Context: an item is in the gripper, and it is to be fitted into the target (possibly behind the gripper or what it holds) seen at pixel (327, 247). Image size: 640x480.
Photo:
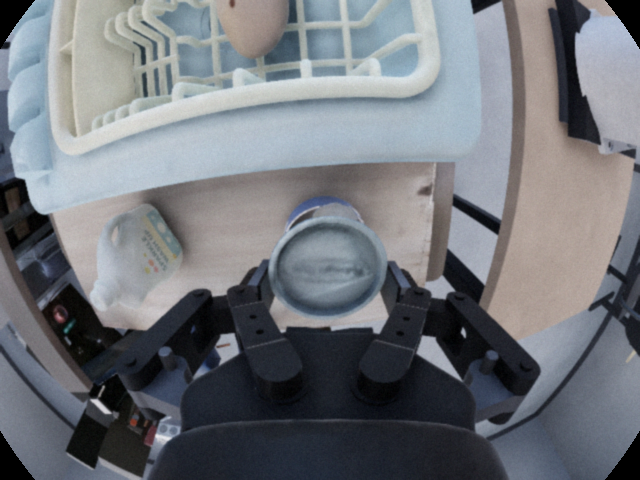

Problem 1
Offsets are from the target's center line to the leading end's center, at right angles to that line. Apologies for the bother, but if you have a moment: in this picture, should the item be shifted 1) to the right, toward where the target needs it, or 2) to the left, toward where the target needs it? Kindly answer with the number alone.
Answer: 1
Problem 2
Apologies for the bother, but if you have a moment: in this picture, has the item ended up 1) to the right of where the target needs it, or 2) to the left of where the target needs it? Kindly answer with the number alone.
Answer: 2
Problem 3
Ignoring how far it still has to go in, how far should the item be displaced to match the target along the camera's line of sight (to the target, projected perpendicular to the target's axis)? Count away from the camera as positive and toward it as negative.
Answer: +5.4 mm
